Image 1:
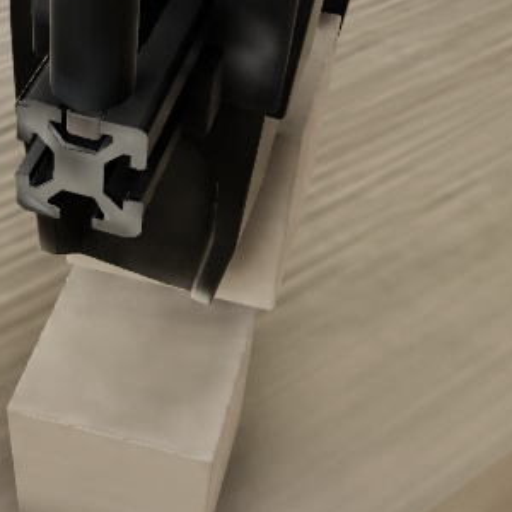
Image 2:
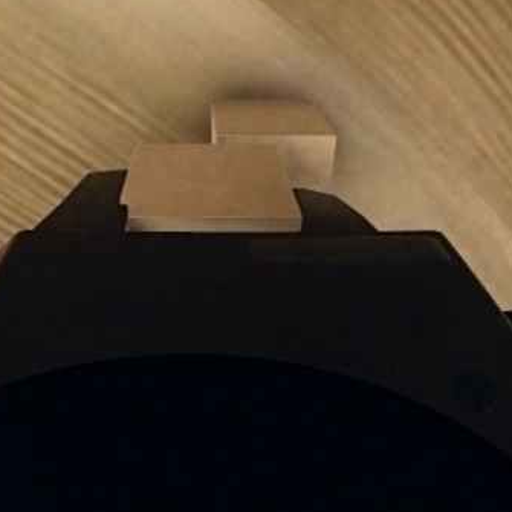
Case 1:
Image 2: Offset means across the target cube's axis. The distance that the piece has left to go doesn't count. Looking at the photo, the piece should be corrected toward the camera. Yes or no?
No

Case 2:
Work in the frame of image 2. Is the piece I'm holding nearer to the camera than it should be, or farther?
It's nearer than it should be.

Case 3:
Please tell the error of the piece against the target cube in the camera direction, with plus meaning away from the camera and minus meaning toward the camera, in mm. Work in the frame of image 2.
-6.4 mm

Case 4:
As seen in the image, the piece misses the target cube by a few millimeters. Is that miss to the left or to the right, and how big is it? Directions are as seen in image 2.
To the left, 16.1 mm
